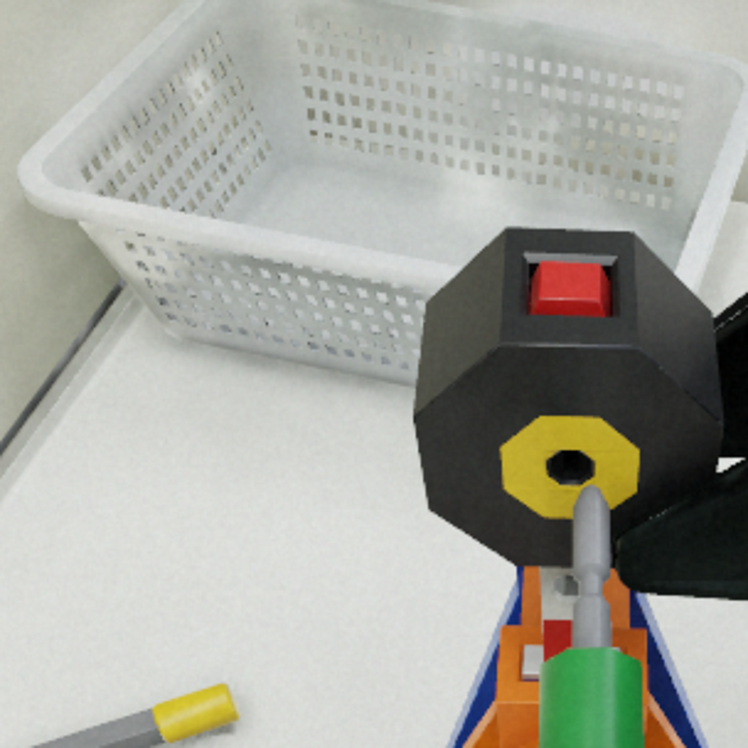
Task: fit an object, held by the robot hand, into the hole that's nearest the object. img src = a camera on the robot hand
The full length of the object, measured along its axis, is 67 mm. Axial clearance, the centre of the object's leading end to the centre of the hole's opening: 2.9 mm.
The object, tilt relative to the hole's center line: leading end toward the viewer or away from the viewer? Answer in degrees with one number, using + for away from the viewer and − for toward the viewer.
-8

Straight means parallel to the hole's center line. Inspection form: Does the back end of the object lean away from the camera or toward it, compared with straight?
The back end leans 8° away from the camera.

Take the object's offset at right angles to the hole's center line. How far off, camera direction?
1.5 mm too far from the camera.

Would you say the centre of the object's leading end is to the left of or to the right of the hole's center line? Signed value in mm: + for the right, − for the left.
3.3

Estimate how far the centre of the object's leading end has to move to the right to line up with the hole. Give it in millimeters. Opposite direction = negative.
-3.3
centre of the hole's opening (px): (570, 469)
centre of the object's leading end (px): (591, 489)
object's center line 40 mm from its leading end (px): (592, 711)
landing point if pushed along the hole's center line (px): (590, 476)
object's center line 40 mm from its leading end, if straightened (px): (594, 692)
